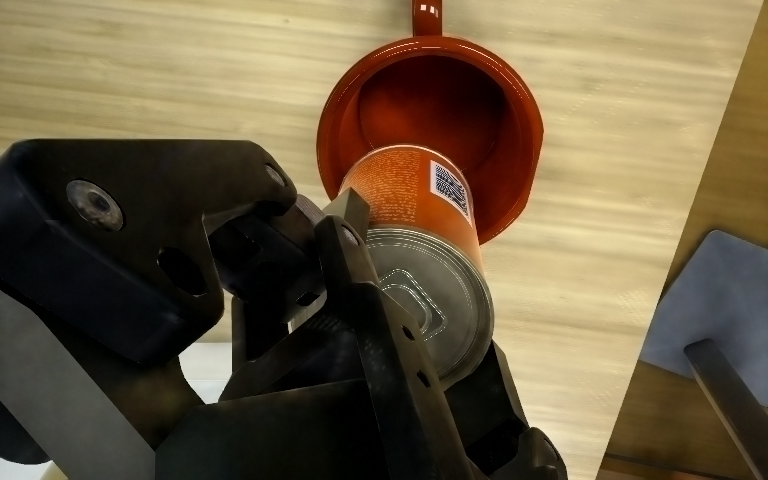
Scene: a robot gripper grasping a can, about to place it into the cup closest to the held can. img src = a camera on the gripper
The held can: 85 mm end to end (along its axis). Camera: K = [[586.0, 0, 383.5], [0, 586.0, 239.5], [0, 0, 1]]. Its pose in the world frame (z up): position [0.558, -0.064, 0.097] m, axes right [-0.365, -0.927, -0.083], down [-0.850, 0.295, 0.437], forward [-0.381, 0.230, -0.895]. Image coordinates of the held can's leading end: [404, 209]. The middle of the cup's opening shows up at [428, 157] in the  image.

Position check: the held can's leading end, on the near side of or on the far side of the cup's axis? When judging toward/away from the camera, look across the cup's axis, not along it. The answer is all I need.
Far side
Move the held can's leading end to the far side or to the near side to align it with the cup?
Near side
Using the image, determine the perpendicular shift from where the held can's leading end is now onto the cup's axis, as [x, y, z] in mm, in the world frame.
[12.7, -14.2, 0.0]
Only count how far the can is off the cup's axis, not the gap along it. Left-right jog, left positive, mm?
-7.5 mm
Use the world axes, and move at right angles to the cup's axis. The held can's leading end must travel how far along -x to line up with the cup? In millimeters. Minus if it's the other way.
-12.7
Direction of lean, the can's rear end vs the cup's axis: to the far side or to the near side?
Near side
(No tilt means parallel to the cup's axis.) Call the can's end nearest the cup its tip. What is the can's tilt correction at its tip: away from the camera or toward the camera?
The tip needs 2.8° toward the camera.
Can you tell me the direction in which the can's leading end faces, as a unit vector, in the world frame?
[-0.04, 0.03, -1.00]
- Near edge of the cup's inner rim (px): [439, 49]
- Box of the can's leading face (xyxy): [337, 142, 473, 270]
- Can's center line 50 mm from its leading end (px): [398, 264]
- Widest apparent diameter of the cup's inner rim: 208 px
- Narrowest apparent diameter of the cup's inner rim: 198 px
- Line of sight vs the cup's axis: 17.9 degrees
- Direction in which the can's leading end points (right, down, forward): [0.07, -0.39, 0.92]
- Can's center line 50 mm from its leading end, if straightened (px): [396, 270]
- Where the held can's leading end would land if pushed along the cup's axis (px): [406, 195]
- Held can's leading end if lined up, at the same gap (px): [427, 168]
